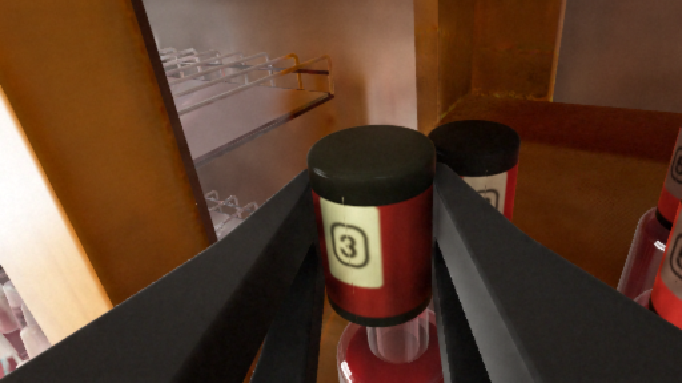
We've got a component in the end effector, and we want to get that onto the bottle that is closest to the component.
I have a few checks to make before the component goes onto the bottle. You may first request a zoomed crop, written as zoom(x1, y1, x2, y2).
zoom(200, 83, 500, 383)
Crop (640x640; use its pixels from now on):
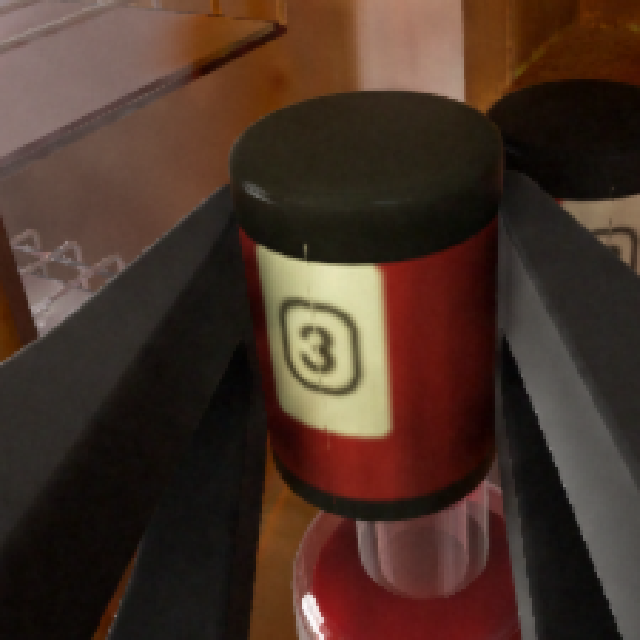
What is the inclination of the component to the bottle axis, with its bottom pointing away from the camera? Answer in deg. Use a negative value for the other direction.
-1
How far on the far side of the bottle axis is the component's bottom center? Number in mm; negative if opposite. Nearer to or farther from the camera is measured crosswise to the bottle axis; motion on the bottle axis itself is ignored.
1.5
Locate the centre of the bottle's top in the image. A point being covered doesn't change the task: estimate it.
(418, 463)
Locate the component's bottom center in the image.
(383, 436)
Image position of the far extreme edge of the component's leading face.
(379, 367)
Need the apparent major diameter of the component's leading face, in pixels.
226
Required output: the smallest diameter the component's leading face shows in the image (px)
154
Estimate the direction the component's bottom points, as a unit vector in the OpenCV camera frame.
[0.09, 0.87, 0.49]
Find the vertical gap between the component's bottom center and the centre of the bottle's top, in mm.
2.3
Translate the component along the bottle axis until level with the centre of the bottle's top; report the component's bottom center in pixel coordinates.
(384, 454)
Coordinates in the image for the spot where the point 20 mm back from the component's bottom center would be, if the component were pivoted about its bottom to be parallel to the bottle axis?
(368, 263)
